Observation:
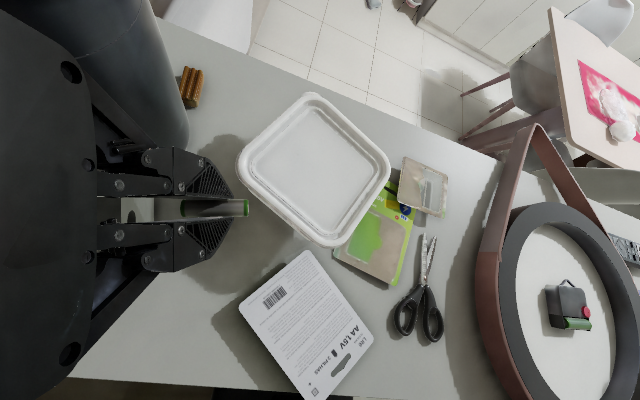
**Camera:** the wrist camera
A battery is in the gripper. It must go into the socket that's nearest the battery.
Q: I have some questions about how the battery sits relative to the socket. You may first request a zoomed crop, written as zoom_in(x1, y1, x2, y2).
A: zoom_in(120, 110, 310, 300)
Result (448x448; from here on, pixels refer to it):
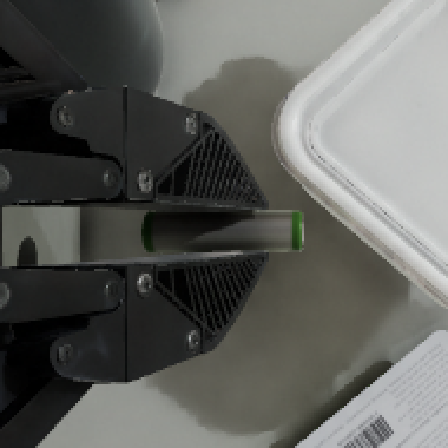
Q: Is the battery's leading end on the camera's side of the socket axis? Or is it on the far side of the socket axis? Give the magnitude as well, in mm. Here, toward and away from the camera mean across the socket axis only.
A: far side, 2.4 mm
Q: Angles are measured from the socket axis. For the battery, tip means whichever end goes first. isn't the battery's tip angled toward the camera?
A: no
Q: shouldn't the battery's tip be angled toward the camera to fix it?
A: yes
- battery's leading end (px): (143, 232)
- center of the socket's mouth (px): (27, 260)
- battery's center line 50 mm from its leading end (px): (302, 230)
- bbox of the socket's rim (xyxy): [17, 236, 37, 285]
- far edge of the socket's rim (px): (37, 260)
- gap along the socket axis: 30.6 mm
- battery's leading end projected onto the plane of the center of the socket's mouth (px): (31, 232)
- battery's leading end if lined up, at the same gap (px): (141, 258)
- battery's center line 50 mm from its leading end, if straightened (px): (302, 231)
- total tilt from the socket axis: 4°
